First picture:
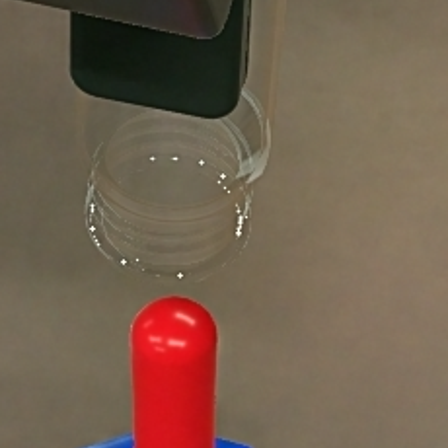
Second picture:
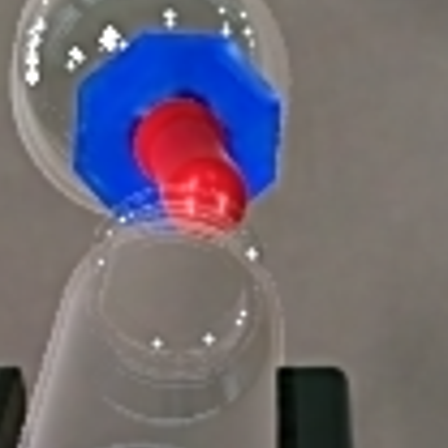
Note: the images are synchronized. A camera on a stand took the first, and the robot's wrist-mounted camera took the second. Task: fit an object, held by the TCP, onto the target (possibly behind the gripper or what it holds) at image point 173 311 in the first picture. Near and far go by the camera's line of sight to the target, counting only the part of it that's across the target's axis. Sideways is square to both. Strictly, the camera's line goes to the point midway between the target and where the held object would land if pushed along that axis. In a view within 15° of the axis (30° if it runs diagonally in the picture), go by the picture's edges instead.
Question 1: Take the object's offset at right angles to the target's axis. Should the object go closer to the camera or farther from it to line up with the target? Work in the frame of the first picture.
Farther
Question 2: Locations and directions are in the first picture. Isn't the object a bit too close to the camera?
Yes
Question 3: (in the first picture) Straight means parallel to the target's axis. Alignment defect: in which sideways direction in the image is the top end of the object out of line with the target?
Right
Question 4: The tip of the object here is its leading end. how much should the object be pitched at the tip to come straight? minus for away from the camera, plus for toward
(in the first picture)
+10°
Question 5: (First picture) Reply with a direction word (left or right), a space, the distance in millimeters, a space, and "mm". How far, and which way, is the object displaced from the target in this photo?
left 1 mm
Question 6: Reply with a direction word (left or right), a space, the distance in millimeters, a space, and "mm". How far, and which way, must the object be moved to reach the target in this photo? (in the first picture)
right 1 mm
